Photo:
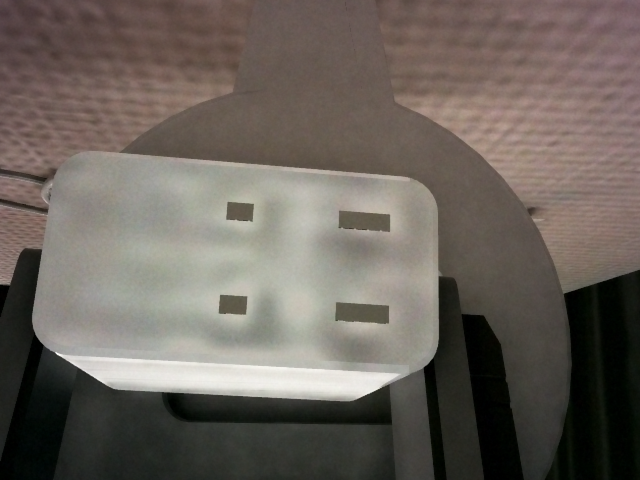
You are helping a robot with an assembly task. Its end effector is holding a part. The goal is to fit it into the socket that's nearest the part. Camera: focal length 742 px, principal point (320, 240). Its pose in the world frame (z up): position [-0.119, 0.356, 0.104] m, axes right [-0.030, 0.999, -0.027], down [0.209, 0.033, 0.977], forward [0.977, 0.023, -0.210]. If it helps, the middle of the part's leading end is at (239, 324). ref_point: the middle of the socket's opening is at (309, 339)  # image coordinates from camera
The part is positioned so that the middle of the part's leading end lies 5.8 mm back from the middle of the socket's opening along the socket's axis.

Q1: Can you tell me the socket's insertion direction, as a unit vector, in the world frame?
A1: [1.00, -0.08, 0.00]

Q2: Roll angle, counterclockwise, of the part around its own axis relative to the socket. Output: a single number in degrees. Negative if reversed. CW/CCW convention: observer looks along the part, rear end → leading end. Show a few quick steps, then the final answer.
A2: Across its leading end, its midline runs from (102, 316) to (371, 332)
Matched to the socket, that would run from (102, 320) to (371, 328)
So it's rolled about 2° clockwise
So: -2

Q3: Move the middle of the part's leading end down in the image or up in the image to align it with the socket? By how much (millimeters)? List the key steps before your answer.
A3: Leading end at (239, 324), socket at (309, 339)
Gap along the axis ≈ 5.8 mm
Pushed straight in, it lands at (239, 327)
Its miss has a component of 11.7 px up in the image
Scale that way ≈ 4.96 px/mm
Offset = 11.7 / 4.96 = 2.4 mm
So: Down, 2.4 mm

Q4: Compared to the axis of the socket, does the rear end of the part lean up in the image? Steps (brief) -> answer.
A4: Leading end at (239, 324)
30 mm back along its center line: (242, 290)
If it were straight, that would be at (240, 306)
The difference has a component of 15.2 px up in the image
At about 6.41 px/mm, that's 15.2 / 6.41 = 2.4 mm
Its rear end leans asin(2.4 / 30) = 5° that way, so its leading end points down in the image
So: Yes

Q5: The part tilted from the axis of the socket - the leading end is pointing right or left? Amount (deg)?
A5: Left, 1 degree

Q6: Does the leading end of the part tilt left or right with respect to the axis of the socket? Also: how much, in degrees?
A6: Left, 1 degree

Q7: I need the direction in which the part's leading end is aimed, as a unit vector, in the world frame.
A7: [0.99, -0.09, 0.08]

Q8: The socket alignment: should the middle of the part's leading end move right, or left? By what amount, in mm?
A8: Right, 14.2 mm

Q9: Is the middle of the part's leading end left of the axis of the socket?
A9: Yes
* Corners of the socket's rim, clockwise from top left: (170, 253), (447, 263), (450, 426), (159, 421)
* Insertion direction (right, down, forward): [-0.11, 0.21, 0.97]
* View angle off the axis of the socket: 7 degrees
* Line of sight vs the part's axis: 10 degrees
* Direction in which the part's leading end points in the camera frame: [-0.12, 0.28, 0.95]
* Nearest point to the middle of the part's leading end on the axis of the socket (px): (312, 337)
